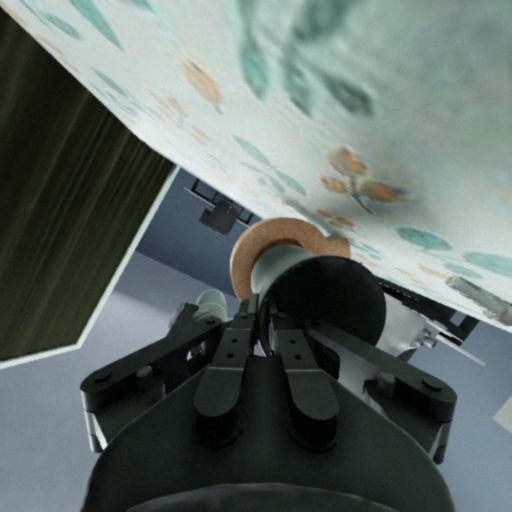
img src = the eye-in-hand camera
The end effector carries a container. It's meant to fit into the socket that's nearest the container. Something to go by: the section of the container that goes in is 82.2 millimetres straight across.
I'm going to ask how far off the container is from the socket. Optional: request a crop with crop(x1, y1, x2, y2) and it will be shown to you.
crop(210, 210, 360, 360)
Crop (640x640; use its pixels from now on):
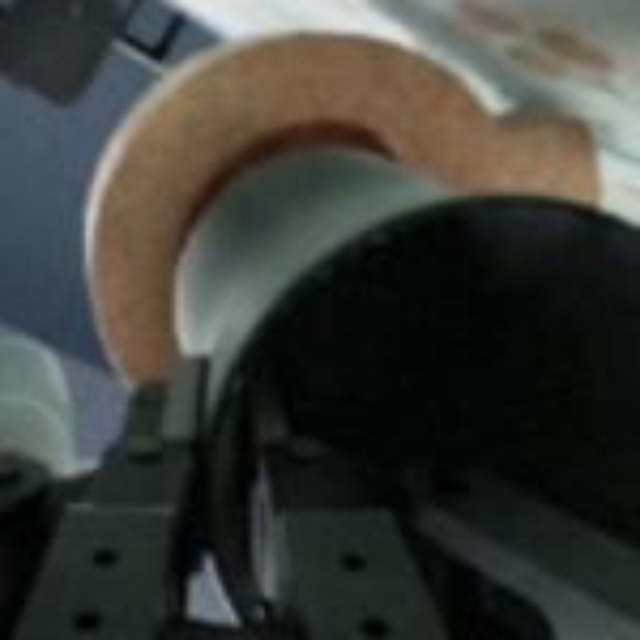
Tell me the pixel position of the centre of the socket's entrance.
(319, 264)
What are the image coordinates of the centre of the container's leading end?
(322, 294)
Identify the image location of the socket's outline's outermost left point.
(176, 272)
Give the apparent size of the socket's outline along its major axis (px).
290 px
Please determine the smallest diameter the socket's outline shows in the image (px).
264 px
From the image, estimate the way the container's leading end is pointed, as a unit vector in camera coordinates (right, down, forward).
[-0.11, -0.18, 0.98]
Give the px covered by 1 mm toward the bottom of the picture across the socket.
3.3
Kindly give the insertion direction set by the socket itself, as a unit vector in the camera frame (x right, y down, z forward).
[-0.17, -0.22, 0.96]
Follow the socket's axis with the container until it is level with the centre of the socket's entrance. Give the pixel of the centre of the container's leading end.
(306, 277)
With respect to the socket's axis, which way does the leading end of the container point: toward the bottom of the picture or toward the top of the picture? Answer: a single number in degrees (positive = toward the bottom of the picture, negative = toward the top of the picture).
2
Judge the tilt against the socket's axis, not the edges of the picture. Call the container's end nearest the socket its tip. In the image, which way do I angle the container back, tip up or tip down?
Tip up
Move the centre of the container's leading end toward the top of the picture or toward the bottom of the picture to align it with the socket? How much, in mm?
up, 3.9 mm
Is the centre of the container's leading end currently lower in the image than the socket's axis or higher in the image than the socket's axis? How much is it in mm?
lower, 3.9 mm
